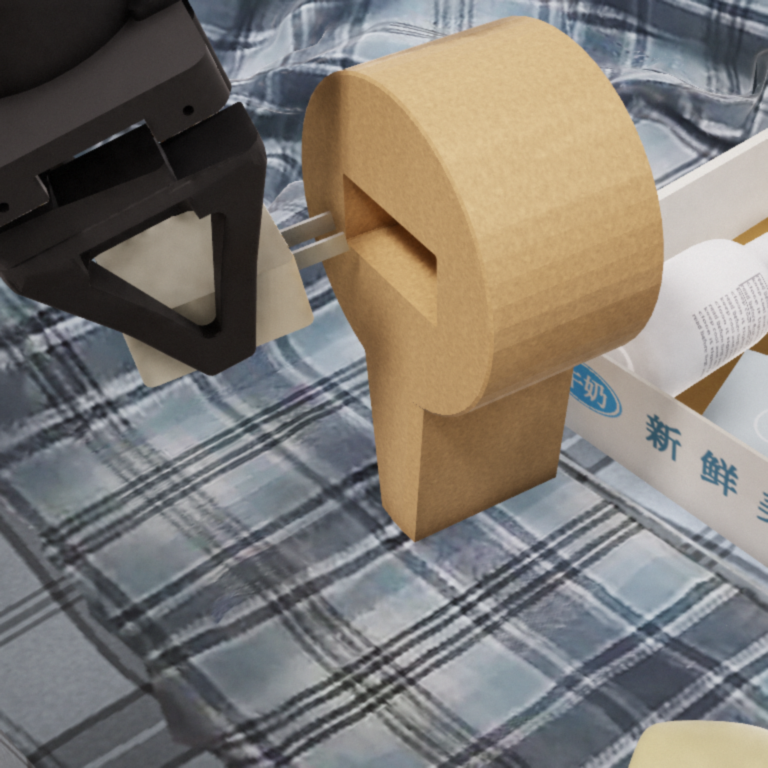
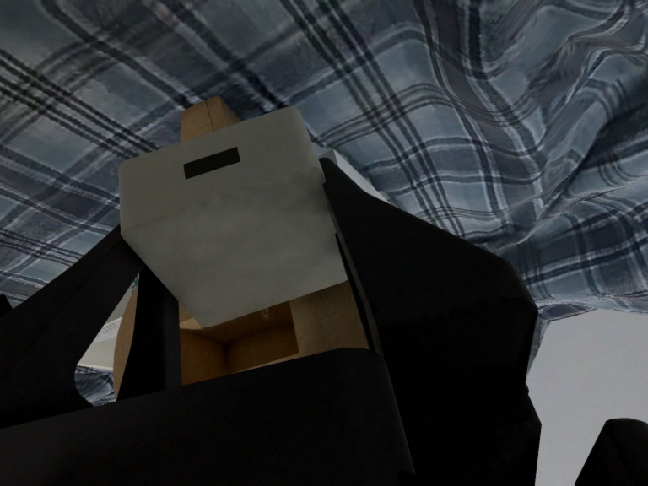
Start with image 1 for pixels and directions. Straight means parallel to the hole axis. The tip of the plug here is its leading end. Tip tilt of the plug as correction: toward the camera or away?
As correction, the tip should be tilted 16° away from the camera.

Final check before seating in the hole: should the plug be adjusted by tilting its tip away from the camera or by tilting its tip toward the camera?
It should be adjusted by tilting its tip 16° away from the camera.

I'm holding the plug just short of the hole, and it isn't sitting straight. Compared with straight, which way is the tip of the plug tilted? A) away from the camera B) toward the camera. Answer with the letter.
B

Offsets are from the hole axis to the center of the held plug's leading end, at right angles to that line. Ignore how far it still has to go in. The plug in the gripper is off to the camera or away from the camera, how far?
Away from the camera, 21.1 mm.

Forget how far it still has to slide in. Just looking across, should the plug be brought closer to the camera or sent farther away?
closer

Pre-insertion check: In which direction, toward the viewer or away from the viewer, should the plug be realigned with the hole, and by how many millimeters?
Toward the viewer, 21.1 mm

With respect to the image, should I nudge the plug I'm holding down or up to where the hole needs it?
down

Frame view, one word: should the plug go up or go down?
down

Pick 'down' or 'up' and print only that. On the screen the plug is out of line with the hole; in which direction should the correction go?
down
